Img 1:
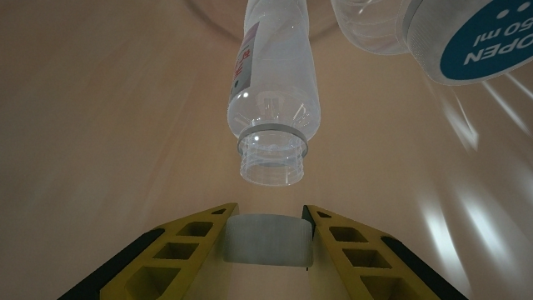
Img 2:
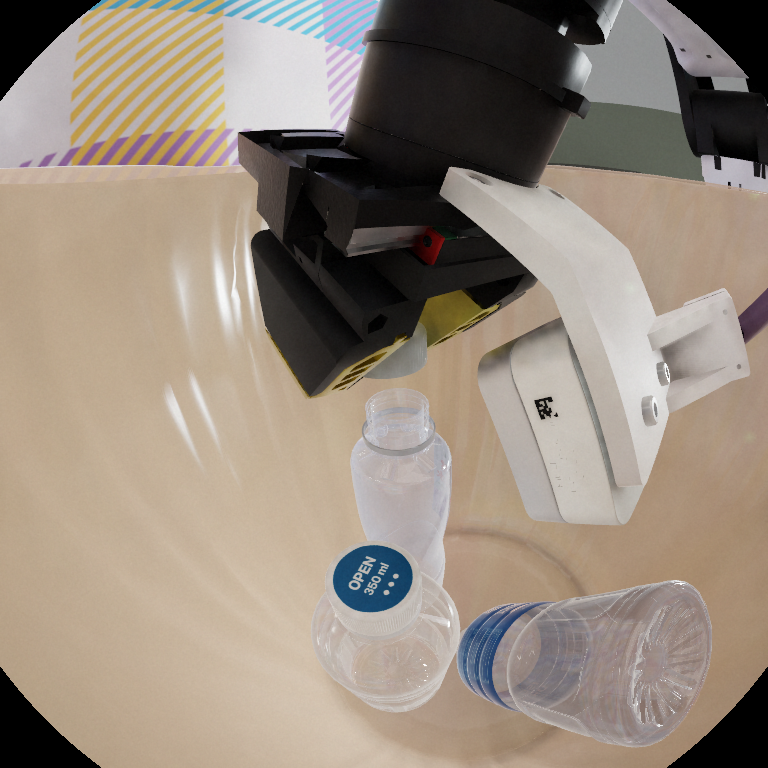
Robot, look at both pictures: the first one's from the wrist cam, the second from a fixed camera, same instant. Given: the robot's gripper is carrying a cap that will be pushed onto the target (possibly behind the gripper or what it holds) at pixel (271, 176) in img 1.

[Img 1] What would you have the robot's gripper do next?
Shift the cap 5.3 mm toward the camera. Then push it straight on.
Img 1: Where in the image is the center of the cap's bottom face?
[269, 223]
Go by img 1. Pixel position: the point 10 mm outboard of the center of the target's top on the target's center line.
[270, 198]
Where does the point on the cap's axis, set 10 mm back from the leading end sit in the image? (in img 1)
[267, 250]
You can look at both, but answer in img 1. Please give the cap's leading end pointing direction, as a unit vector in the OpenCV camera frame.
[0.05, -0.85, 0.53]
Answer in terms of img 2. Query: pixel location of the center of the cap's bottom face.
[386, 360]
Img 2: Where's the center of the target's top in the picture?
[396, 403]
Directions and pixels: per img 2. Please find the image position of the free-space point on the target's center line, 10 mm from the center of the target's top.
[395, 383]
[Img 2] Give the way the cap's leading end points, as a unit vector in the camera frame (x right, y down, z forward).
[0.07, 0.88, 0.48]
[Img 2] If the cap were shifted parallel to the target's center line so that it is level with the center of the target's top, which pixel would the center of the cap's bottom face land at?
[390, 398]
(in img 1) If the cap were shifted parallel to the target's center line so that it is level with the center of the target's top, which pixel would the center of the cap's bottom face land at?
[270, 180]
